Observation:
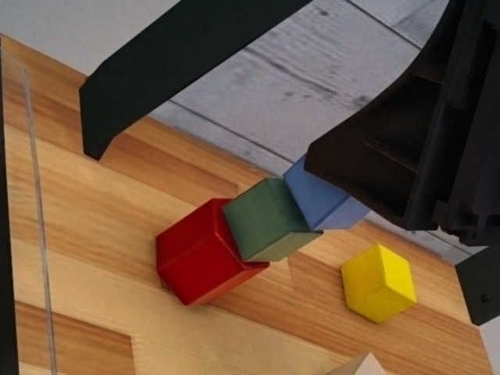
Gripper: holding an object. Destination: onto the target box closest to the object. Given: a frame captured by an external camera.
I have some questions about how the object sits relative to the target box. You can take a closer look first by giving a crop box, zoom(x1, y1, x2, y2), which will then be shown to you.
zoom(230, 140, 360, 270)
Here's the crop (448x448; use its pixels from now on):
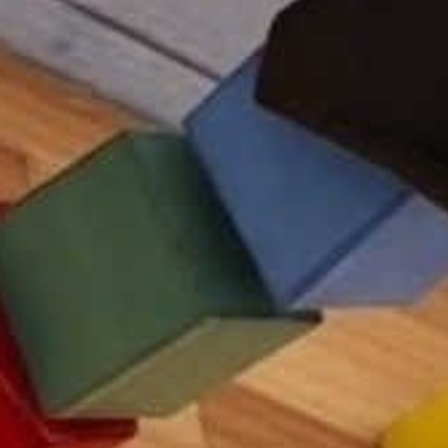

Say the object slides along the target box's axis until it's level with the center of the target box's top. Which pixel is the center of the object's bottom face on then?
[254, 242]

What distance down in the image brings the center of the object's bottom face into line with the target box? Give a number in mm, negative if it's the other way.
-3.8

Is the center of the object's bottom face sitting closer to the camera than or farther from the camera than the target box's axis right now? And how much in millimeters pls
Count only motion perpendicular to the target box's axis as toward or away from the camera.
farther, 3.1 mm

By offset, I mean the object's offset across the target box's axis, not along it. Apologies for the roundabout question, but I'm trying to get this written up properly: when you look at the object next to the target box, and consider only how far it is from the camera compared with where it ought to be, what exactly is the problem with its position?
It's too far from the camera

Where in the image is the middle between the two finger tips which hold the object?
[340, 58]

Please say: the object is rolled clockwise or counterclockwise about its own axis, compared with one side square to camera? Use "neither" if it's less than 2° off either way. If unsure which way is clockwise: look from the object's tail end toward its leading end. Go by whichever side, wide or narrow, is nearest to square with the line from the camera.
clockwise

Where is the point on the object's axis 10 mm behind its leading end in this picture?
[344, 172]

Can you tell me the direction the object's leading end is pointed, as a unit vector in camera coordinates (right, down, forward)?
[-0.60, 0.58, 0.55]

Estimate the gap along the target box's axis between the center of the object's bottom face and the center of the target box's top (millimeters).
7.5 mm

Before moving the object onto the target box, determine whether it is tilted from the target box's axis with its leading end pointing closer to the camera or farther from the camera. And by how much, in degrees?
farther, 4.4°

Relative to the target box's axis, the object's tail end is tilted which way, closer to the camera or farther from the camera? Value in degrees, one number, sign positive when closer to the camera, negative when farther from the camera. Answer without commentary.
4.4

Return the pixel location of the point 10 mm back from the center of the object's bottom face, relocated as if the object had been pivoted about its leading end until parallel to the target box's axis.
[353, 179]

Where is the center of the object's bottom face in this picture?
[296, 215]

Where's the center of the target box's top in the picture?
[229, 224]

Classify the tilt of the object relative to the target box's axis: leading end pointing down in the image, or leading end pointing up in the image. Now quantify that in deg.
down, 8.3°
